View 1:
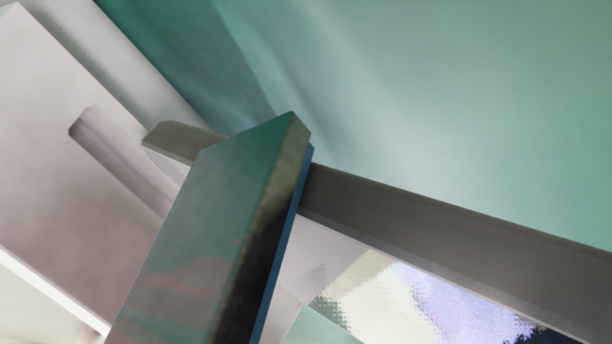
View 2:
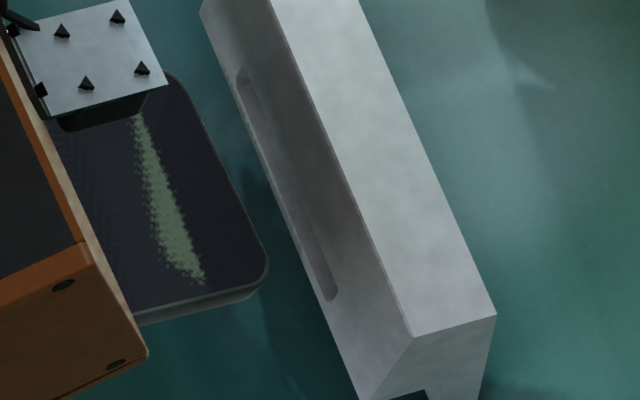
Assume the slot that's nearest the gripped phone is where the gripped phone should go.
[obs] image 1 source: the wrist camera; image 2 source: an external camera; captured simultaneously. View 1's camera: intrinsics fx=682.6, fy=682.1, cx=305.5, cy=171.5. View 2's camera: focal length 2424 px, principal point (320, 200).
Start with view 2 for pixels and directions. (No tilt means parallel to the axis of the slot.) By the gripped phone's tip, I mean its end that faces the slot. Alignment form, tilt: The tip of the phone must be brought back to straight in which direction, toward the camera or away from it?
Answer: The tip must be brought back 14° toward the camera.
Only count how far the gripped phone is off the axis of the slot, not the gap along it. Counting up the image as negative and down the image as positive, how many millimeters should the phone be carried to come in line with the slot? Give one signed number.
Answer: +7 mm
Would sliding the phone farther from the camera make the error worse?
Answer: Yes
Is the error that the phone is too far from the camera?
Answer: Yes
